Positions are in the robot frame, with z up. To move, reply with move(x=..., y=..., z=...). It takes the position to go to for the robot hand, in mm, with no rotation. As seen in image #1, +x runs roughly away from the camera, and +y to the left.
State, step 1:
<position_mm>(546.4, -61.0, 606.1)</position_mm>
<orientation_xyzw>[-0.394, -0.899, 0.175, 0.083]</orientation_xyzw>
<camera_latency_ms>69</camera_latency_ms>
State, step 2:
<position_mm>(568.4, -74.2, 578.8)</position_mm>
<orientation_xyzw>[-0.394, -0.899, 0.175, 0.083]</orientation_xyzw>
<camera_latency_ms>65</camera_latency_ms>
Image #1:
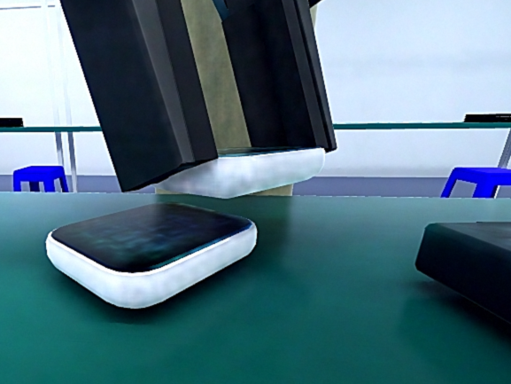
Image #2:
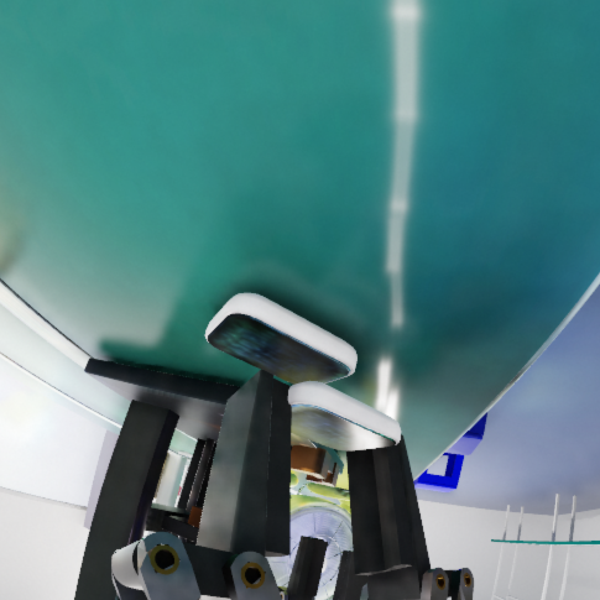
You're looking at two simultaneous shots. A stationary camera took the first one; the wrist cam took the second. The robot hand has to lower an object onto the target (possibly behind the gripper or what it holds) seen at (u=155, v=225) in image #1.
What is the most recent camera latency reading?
65 ms
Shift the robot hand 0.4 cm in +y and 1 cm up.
move(x=568.4, y=-70.2, z=588.8)
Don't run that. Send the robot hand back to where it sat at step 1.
move(x=546.4, y=-61.0, z=606.1)
